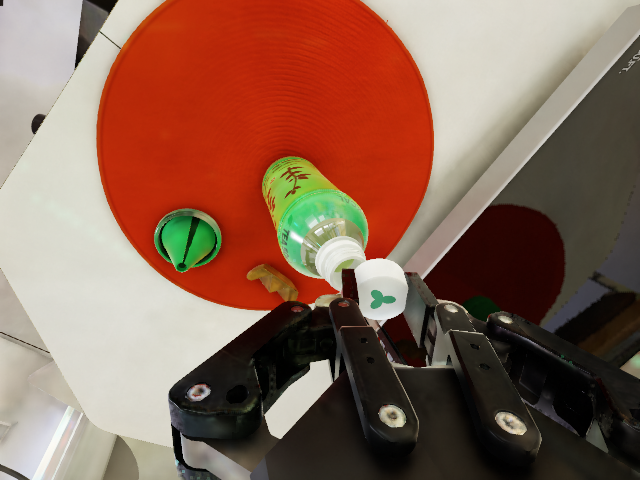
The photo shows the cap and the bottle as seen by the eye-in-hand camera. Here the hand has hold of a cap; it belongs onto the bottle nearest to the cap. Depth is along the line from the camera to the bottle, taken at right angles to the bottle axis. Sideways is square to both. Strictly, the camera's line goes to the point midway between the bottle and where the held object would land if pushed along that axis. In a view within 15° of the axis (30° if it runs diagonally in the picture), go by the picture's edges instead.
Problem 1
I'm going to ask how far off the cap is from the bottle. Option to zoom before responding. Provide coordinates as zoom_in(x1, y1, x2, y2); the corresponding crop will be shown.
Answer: zoom_in(320, 200, 440, 320)
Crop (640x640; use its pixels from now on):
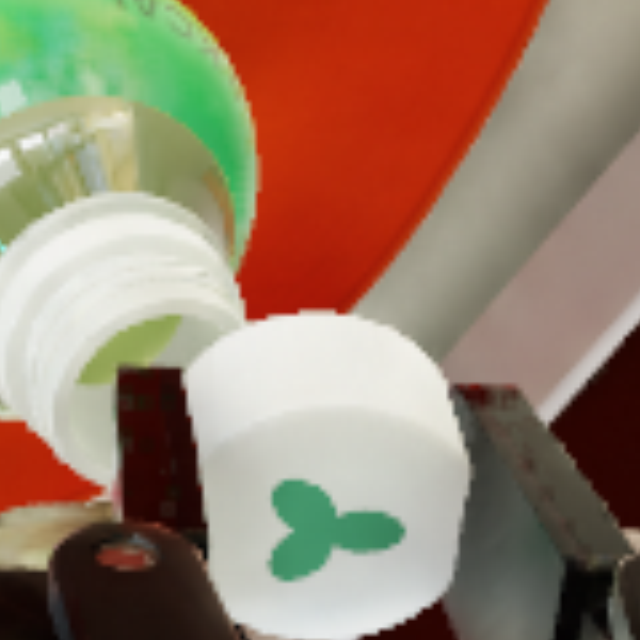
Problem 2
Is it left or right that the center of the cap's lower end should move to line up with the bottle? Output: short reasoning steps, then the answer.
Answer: Leading end at (306, 428), bottle at (159, 399)
Gap along the axis ≈ 13.3 mm
Pushed straight on, it lands at (256, 365)
Its miss has a component of 98.1 px right
Scale that way ≈ 8.93 px/mm
Offset = 98.1 / 8.93 = 11.0 mm
Answer: left
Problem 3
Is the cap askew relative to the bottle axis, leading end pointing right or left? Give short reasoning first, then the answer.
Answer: Leading end at (306, 428)
10 mm back along its center line: (317, 489)
If it were straight, that would be at (347, 482)
The difference has a component of 28.4 px left
At about 9.99 px/mm, that's 28.4 / 9.99 = 2.8 mm
Its back end leans asin(2.8 / 10) = 16° that way, so its leading end points right
Answer: right
